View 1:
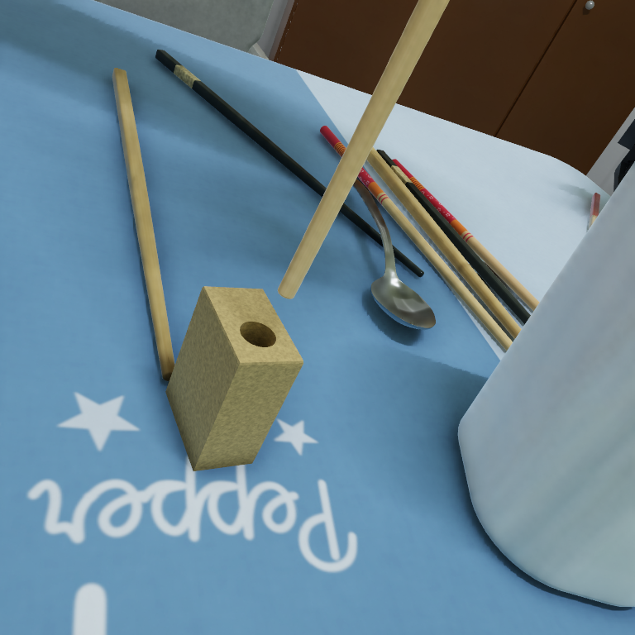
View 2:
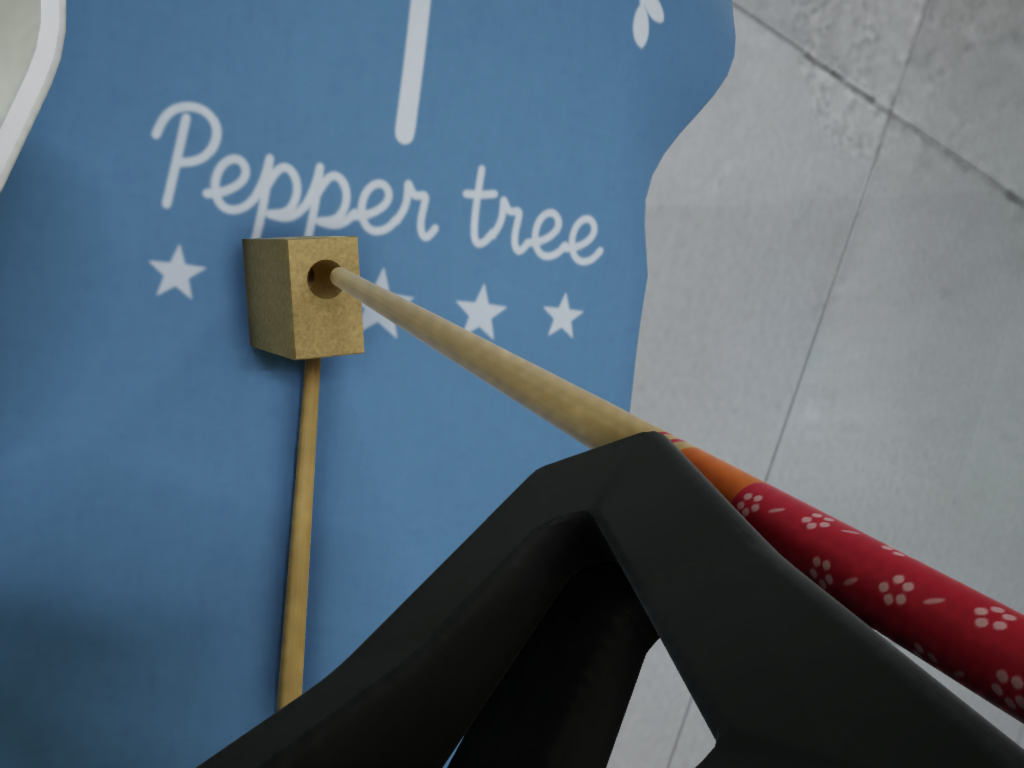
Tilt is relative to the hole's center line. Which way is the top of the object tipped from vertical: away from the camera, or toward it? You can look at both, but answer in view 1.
away
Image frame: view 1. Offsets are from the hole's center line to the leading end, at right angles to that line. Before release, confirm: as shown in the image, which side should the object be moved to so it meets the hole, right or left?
Left
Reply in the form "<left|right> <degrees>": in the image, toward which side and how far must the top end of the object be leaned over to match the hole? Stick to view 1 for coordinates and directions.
left 2
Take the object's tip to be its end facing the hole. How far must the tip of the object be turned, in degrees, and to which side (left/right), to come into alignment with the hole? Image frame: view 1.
2 degrees, right
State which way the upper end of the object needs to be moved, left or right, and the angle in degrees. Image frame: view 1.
Left, 2 degrees
